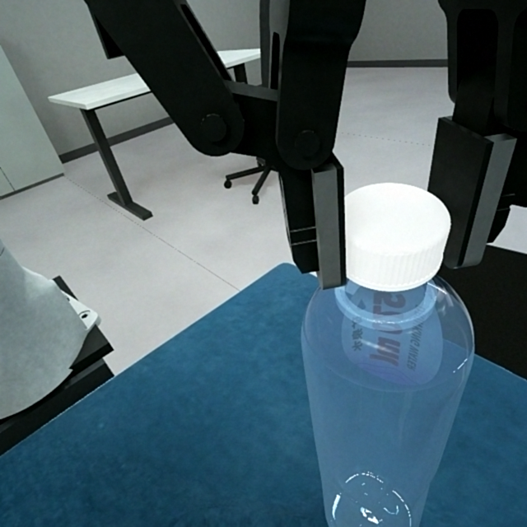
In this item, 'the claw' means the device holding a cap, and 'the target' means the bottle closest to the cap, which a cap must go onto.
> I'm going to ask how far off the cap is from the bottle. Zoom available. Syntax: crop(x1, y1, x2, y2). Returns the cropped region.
crop(290, 180, 470, 360)
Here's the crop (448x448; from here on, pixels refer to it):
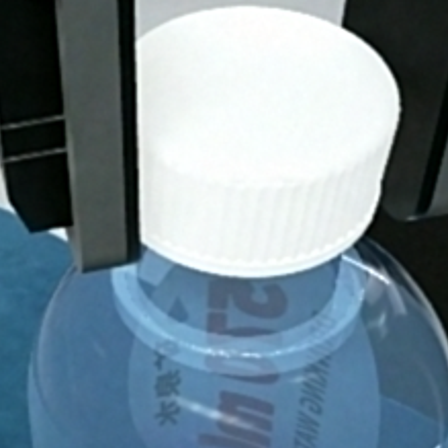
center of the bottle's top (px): (233, 264)
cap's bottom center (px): (235, 176)
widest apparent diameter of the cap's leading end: 273 px
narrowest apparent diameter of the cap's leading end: 182 px
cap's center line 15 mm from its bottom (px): (249, 81)
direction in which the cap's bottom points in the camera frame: [0.15, 0.68, 0.72]
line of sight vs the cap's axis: 45°
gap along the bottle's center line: 12.8 mm
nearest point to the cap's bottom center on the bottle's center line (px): (238, 186)
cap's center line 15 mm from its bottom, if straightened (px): (242, 69)
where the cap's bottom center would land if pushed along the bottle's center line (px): (230, 254)
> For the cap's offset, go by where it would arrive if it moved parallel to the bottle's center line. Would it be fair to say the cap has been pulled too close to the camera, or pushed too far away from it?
pushed
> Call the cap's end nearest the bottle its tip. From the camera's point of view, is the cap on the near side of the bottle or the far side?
The far side.
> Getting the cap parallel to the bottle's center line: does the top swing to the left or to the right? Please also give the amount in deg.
left, 3°
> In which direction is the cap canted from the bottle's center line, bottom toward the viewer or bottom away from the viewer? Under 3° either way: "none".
away
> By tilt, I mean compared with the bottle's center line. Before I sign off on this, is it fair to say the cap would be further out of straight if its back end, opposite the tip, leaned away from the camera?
No
